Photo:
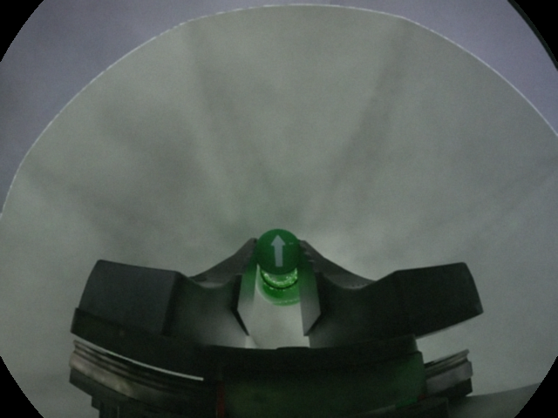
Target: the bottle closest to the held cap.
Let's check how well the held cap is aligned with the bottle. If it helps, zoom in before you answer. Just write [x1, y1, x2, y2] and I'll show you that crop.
[230, 200, 330, 300]
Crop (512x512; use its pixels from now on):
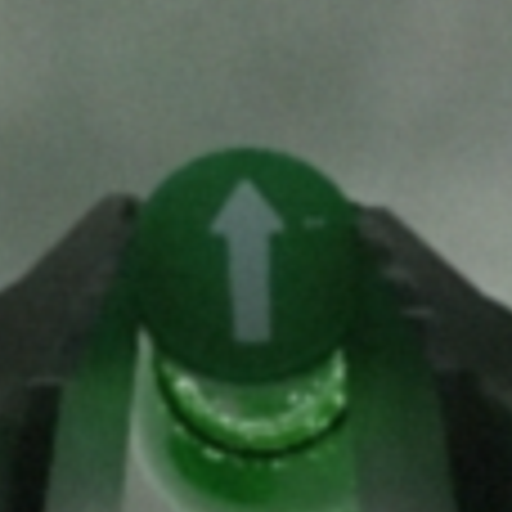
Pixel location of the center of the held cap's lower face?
(246, 281)
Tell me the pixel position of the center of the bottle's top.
(255, 339)
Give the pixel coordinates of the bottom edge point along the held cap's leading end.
(245, 395)
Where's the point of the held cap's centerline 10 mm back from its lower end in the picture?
(248, 266)
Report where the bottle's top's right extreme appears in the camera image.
(351, 337)
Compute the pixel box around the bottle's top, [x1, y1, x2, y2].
[161, 247, 350, 433]
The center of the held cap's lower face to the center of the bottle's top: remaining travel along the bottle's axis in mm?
Can't tell exactly when looking along the axis: probably 0 to 15 mm. A look from the side would settle it.
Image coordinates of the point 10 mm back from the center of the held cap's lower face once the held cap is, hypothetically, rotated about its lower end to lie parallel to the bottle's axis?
(239, 265)
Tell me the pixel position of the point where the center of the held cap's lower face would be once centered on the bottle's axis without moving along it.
(254, 336)
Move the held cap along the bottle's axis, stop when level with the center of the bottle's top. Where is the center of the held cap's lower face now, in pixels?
(247, 284)
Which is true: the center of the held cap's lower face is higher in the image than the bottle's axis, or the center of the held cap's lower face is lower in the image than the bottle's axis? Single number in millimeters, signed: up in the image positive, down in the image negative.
7.3
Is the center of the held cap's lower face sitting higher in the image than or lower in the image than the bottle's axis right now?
Higher
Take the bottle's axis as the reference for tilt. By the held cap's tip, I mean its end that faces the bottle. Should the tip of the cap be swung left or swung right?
It should be swung right.
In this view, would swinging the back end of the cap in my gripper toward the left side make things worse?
No
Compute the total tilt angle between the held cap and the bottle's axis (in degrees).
6
